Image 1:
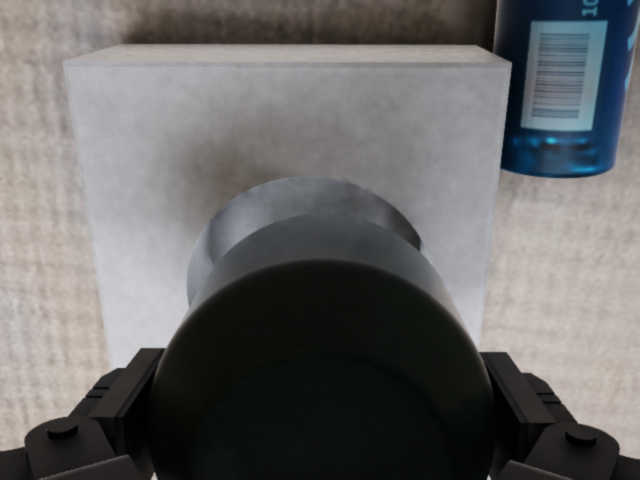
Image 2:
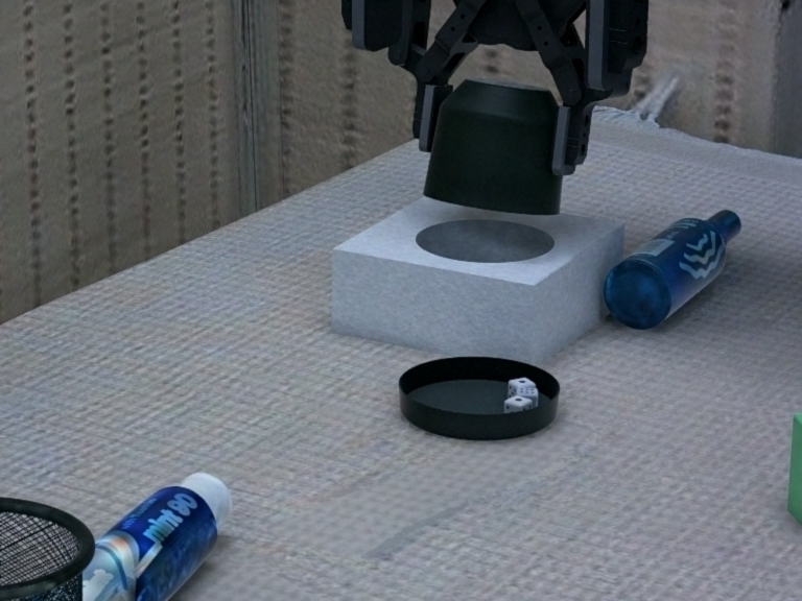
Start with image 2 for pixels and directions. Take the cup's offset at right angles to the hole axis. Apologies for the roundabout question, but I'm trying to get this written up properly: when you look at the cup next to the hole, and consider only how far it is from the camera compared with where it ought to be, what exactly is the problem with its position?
It's too close to the camera

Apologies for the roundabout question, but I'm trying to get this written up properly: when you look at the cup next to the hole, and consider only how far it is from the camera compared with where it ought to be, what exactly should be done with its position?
Move it farther from the camera

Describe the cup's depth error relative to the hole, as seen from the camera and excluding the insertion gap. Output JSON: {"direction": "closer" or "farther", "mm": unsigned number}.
{"direction": "closer", "mm": 5.9}

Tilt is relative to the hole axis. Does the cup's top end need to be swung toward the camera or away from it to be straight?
The top end needs to be swung toward the camera.

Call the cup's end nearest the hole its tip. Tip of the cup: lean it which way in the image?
Right

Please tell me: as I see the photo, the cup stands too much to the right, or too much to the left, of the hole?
Too much to the right
